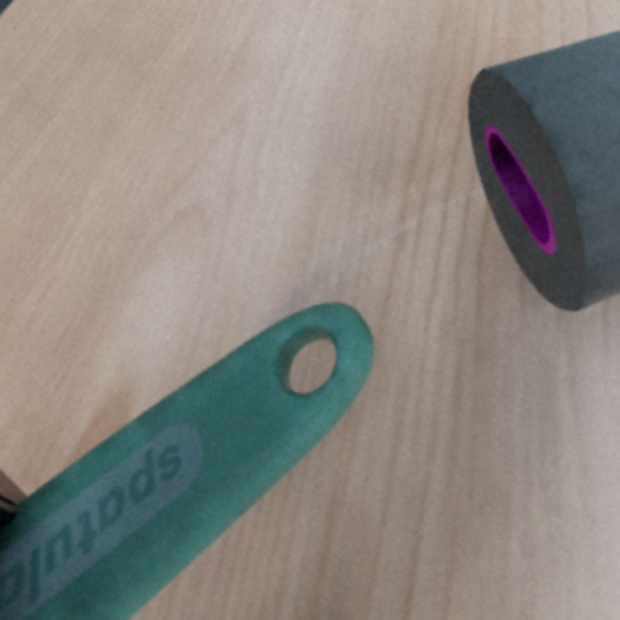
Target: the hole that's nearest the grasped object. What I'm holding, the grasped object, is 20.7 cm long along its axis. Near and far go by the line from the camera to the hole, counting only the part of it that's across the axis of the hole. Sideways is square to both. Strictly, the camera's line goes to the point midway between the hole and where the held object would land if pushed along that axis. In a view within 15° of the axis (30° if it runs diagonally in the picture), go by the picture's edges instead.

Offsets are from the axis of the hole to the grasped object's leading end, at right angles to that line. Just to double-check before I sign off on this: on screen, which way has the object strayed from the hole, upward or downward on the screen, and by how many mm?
Downward, 10 mm
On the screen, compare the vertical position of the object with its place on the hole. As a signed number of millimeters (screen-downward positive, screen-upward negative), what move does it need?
-10 mm
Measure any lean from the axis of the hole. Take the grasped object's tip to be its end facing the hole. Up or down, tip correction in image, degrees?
Down 17°
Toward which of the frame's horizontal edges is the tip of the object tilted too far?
Toward the top edge
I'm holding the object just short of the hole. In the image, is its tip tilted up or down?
Up
